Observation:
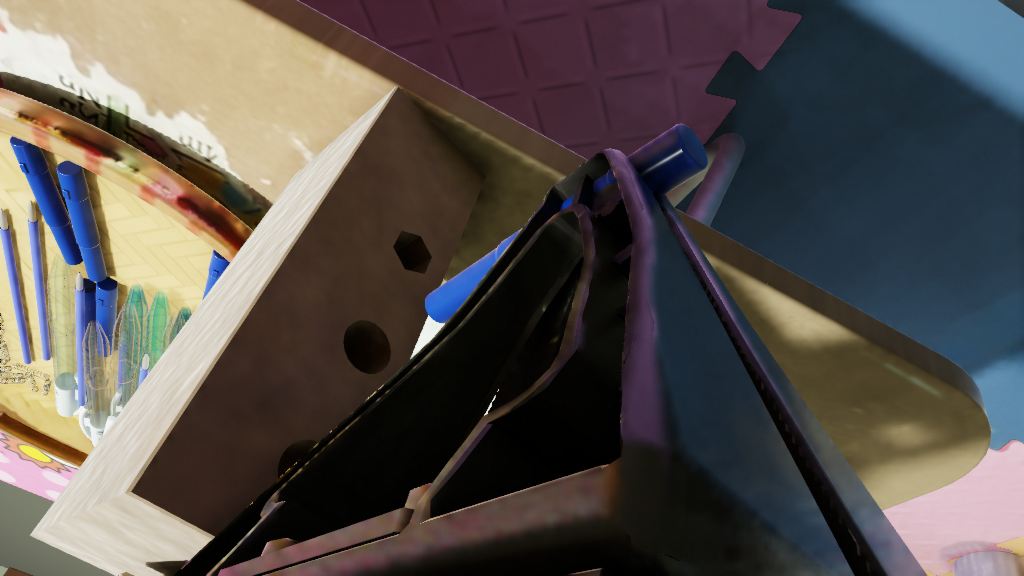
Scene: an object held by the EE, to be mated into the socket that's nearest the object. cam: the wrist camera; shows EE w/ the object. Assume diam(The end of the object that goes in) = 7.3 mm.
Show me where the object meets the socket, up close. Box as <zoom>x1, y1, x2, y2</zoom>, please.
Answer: <zoom>260, 210, 510, 460</zoom>
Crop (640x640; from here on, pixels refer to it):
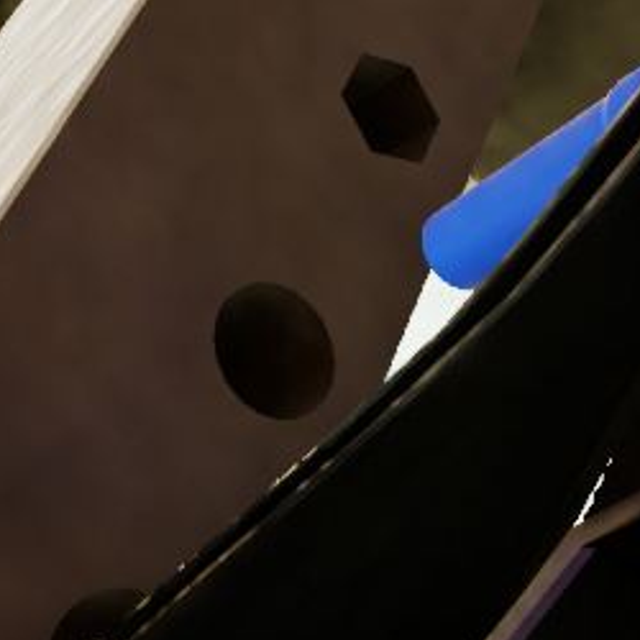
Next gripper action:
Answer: Swing the object's back end 4 degrees toward the bottom of the picture, pivoting on its leading end. Move the object 0.2 cm nearer to the camera. Then push it straight in.
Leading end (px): [454, 252]
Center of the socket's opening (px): [276, 350]
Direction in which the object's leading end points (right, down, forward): [-0.68, 0.41, 0.61]
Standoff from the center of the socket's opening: 2.1 cm
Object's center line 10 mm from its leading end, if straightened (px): [547, 205]
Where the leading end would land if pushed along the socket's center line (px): [287, 337]
